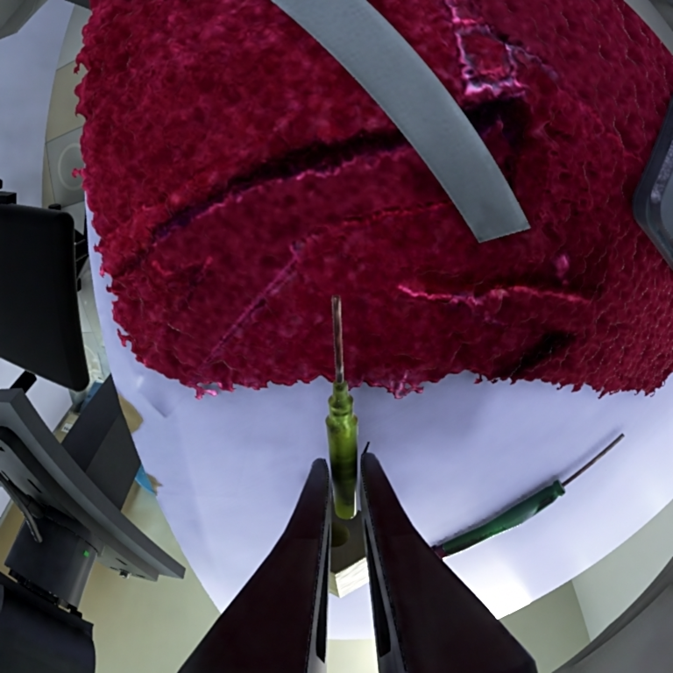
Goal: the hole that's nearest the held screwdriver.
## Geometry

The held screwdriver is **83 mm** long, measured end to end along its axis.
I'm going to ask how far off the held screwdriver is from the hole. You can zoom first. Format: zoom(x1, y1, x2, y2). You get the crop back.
zoom(300, 440, 410, 550)
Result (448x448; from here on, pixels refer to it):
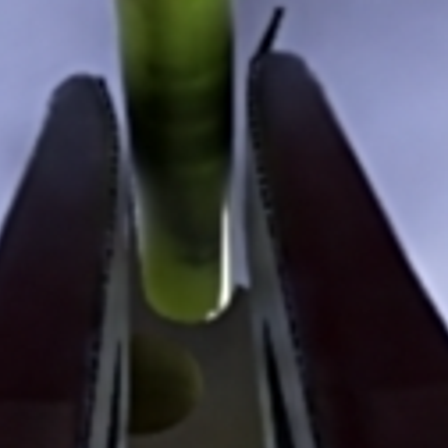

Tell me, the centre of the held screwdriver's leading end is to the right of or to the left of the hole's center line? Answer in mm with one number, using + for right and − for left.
5.5

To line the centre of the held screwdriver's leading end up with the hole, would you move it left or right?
Left

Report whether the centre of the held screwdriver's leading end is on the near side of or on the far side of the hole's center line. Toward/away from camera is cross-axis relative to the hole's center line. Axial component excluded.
Far side

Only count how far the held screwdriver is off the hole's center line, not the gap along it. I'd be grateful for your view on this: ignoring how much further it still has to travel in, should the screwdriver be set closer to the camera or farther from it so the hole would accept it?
closer

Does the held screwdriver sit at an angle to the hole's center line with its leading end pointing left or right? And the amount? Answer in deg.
Left, 1°

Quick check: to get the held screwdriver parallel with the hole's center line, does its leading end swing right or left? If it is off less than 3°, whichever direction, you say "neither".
neither

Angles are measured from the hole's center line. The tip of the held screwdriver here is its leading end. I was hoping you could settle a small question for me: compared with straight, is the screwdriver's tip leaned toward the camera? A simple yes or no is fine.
Yes
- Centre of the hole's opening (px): (140, 384)
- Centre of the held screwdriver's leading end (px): (189, 288)
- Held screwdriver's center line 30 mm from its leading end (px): (178, 83)
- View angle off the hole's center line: 24°
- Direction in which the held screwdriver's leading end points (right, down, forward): [0.05, 0.88, 0.48]
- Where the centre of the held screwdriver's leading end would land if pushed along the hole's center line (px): (193, 348)
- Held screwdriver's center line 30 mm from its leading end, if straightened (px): (176, 100)
